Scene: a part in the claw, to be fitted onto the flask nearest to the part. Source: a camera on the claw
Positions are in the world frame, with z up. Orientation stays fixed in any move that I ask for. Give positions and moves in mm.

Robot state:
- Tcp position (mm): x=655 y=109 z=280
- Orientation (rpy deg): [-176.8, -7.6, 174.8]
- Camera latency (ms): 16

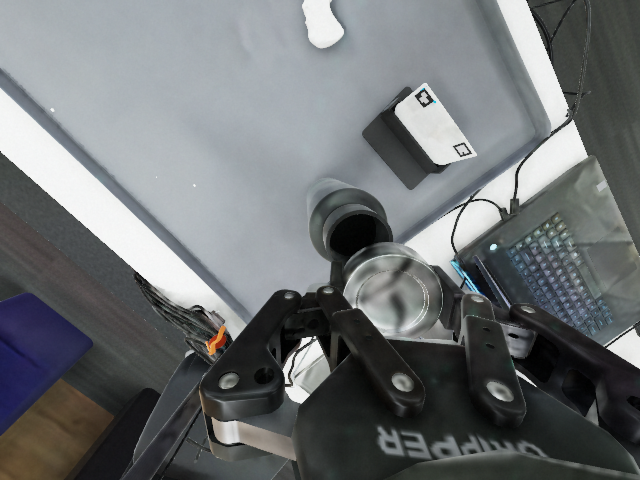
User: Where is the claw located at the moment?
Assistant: x=655 y=109 z=280

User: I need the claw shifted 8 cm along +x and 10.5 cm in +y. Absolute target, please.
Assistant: x=735 y=214 z=280

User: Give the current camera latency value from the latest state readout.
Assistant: 16 ms
